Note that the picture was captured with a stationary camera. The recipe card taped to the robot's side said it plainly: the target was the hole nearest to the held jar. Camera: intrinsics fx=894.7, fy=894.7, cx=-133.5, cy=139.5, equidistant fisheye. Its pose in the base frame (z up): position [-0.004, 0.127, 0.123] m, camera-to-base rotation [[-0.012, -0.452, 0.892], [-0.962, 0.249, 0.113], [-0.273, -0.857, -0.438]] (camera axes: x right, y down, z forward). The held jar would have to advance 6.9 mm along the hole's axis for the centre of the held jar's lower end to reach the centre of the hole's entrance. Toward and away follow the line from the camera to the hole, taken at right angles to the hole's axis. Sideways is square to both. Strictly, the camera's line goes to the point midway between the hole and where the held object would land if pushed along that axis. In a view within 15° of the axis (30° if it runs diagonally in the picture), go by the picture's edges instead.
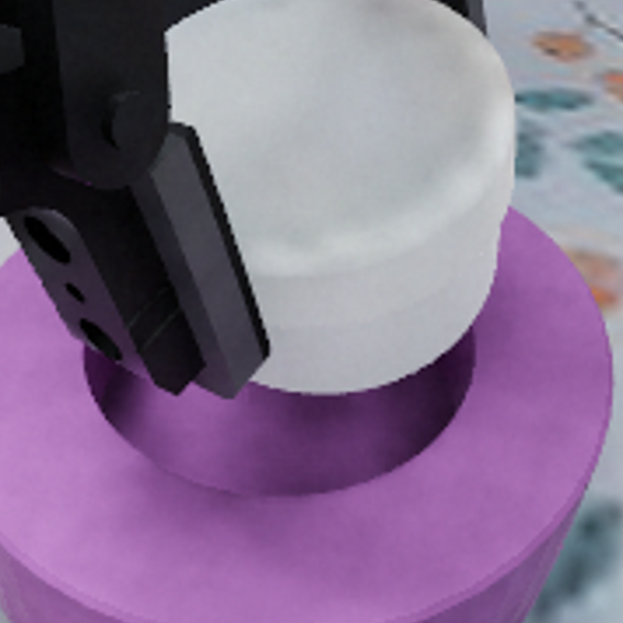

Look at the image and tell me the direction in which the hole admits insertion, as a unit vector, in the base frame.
[0.00, 0.00, -1.00]

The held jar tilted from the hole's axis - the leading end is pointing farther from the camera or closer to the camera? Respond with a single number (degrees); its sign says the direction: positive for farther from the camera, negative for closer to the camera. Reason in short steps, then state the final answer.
If it were straight, the held jar would be seen about 52° from end-on
It's seen about 42° from end-on
Its top leans 52 - 42 = 10° closer to the camera, so its leading end points farther from the camera
Answer: 10

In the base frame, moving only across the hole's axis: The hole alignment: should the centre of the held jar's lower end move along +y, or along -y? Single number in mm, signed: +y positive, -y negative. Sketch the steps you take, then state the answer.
Move right ≈ -7.3 mm, along [-0.41, -0.91, 0.00]
Move farther from the camera ≈ -9.8 mm, along [0.91, -0.41, 0.00]
y: -7.3 × -0.91 + -9.8 × -0.41 = 10.7 mm
Answer: 10.7

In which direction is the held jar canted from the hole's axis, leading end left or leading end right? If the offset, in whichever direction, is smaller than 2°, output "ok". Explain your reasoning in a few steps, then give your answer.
Leading end at (327, 249)
30 mm back along its center line: (300, 91)
If it were straight, that would be at (324, 65)
The difference has a component of 26.2 px left
At about 7.56 px/mm, that's 26.2 / 7.56 = 3.5 mm
Its top leans asin(3.5 / 30) = 7° that way, so its leading end points right
Answer: Right

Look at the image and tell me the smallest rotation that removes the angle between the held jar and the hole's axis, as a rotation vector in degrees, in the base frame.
[10, 7, 0]

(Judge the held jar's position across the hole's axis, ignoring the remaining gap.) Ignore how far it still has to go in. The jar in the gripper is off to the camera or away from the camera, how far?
Away from the camera, 9.8 mm.

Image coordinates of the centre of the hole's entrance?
(277, 330)

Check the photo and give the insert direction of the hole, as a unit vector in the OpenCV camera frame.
[0.27, 0.86, 0.44]

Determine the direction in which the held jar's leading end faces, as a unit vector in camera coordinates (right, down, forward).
[0.44, 0.74, 0.51]

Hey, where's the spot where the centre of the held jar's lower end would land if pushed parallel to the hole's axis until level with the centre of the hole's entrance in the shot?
(326, 286)
